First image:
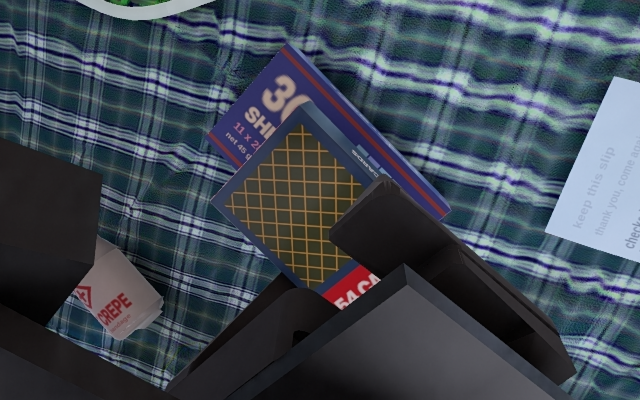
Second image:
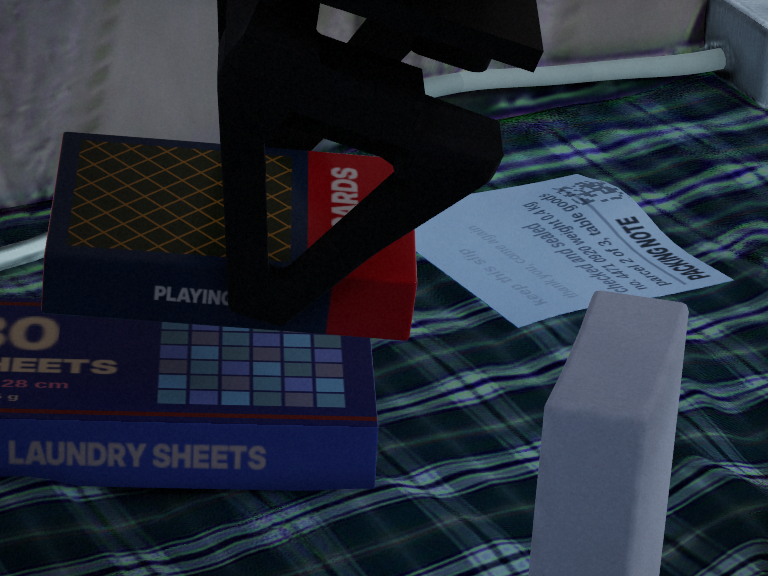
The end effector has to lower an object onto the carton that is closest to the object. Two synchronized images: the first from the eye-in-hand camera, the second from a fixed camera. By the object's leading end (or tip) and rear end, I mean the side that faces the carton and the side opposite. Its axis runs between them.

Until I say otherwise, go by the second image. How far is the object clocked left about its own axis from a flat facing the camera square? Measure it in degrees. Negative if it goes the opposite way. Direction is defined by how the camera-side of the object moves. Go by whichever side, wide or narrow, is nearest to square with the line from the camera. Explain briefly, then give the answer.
Across its leading end, its midline runs from (49, 250) to (406, 277)
Square to the camera, that would run from (50, 247) to (406, 279)
So it's rolled about 1° right
Answer: -1
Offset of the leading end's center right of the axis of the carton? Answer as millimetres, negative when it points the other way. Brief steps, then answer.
Leading end at (228, 263), carton at (149, 358)
Gap along the axis ≈ 28.9 mm
Pushed straight on, it lands at (225, 364)
Its miss has a component of 75.9 px right
Scale that way ≈ 3.9 px/mm
Offset = 75.9 / 3.9 = 19.5 mm
Answer: +19.5
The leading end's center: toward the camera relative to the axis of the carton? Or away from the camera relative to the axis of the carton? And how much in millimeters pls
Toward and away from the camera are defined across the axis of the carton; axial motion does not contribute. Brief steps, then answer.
The second image: leading end at (228, 263), carton at (149, 358)
The first image: leading end at (337, 218), carton at (322, 173)
Let g be the gap along the axis, d the offset away from the second image's camera, and s the offset to the right in the second image
s ≈ 19.5 mm
In the second image it looks 24.1 mm out along the axis: 0.88 g + 0.47 d - 0.01 s = 24.1
In the first image it looks 8.0 mm out along the axis: 0.24 g - 0.97 d - 0.09 s = 8.0
Solving: g = 29.1 mm, d = -2.8 mm
Answer: Toward, 2.8 mm
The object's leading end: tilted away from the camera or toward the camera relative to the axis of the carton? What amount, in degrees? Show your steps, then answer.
Leading end at (228, 263)
10 mm back along its center line: (231, 230)
If it were straight, that would be at (230, 228)
The difference has a component of 2.0 px toward the camera
At about 1.71 px/mm, that's 2.0 / 1.71 = 1.2 mm
Its rear end leans asin(1.2 / 10) = 7° that way, so its leading end points away from the camera
Answer: Away, 7°
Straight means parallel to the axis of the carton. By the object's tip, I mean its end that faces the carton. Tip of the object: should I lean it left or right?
Right.
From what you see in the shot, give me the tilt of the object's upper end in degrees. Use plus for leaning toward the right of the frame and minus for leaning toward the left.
3°
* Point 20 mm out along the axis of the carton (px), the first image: (314, 179)
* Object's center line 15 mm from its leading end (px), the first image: (329, 231)
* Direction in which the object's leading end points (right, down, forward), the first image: [0.24, -0.33, 0.91]
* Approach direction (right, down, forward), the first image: [0.19, -0.22, 0.96]
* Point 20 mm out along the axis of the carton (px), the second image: (151, 288)
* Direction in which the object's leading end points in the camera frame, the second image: [-0.10, 0.83, 0.54]
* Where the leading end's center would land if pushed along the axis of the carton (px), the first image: (345, 203)
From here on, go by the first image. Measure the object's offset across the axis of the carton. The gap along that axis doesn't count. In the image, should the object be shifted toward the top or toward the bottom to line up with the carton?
Toward the top
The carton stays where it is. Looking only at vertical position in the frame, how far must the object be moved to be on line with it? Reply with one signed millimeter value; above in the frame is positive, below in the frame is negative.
+15.5 mm
